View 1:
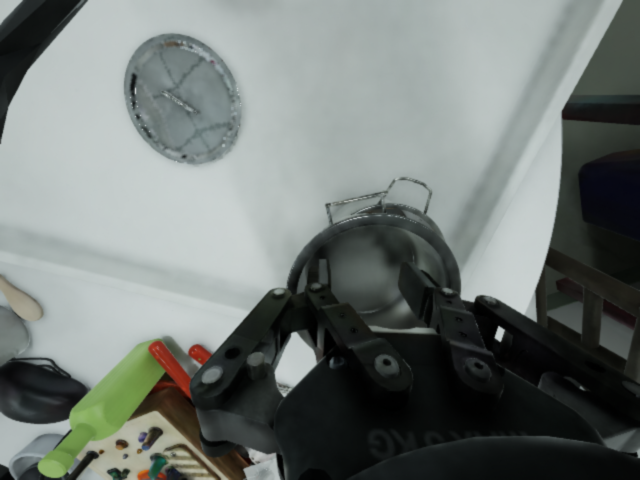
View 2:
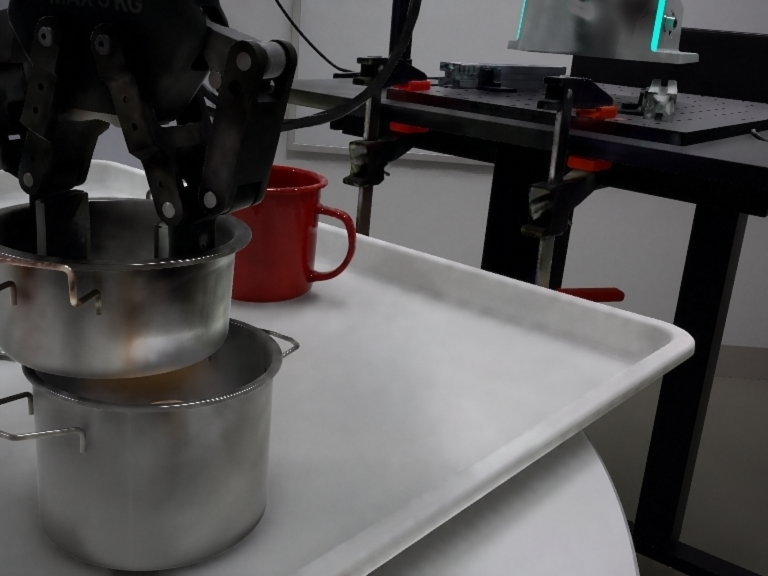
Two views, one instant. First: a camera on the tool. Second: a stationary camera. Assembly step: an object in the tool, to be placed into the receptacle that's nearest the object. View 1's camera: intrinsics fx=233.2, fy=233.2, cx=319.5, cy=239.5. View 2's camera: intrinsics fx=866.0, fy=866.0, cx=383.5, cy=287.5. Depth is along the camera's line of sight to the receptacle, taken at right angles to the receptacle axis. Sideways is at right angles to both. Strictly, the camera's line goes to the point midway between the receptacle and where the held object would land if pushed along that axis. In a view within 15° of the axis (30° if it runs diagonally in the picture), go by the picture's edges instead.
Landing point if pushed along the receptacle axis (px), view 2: (116, 342)
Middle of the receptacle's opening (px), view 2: (156, 351)
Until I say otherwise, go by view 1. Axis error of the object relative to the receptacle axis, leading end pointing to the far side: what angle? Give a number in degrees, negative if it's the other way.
0
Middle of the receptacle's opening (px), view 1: (384, 265)
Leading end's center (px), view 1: (360, 267)
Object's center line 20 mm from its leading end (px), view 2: (115, 289)
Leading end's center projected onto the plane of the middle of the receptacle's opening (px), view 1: (360, 266)
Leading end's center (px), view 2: (116, 338)
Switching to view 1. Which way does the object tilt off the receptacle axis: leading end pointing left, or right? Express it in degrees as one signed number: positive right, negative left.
0
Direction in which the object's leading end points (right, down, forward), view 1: [0.01, -0.30, 0.95]
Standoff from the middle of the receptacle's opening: 1.6 mm
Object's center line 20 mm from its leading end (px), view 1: (365, 279)
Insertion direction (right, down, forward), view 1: [0.01, -0.31, 0.95]
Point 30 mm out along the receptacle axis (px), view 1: (396, 285)
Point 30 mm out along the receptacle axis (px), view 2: (156, 277)
